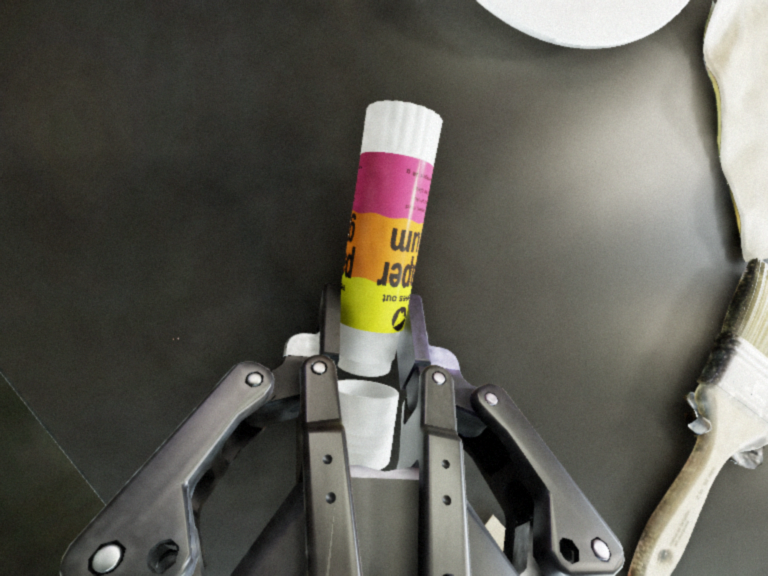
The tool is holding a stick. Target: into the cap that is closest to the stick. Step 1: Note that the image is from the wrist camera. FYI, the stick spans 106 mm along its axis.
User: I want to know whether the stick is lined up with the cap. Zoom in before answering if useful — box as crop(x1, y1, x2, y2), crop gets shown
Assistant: crop(190, 120, 570, 500)
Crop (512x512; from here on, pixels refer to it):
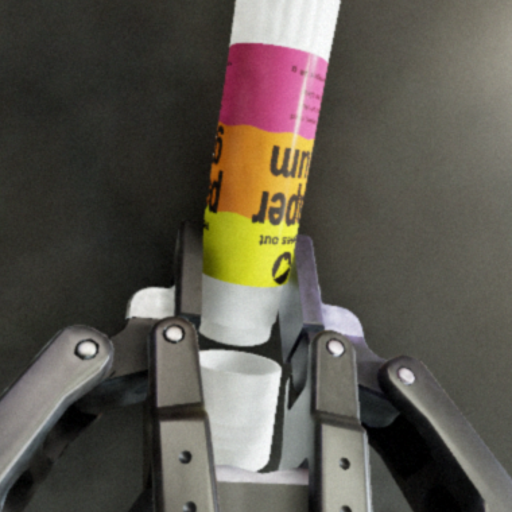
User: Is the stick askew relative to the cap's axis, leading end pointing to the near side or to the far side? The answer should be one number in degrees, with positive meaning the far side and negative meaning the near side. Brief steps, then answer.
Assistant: If it were straight, the stick would be seen about 79° from end-on
It's seen about 68° from end-on
Its back end leans 79 - 68 = 11° to the near side, so its leading end points to the far side
Final answer: 11
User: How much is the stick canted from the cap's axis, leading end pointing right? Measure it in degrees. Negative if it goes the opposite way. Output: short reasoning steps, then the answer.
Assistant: Leading end at [233, 331]
50 mm back along its center line: [257, 182]
If it were straight, that would be at [254, 182]
The difference has a component of 3.7 px right
At about 3.07 px/mm, that's 3.7 / 3.07 = 1.2 mm
Its back end leans asin(1.2 / 50) = 1° that way, so its leading end points left
Final answer: -1
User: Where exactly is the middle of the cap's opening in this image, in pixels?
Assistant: [236, 361]
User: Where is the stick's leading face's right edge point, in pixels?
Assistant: [269, 336]
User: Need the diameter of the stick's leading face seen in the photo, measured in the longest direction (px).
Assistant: 74 px
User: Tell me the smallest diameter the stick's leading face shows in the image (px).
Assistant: 28 px
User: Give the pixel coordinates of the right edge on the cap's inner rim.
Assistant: [278, 367]
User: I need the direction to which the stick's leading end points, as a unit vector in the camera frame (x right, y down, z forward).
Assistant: [-0.17, 0.97, 0.16]
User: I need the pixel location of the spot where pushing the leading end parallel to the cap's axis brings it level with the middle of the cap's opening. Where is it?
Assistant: [228, 360]
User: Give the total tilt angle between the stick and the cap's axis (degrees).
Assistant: 12°
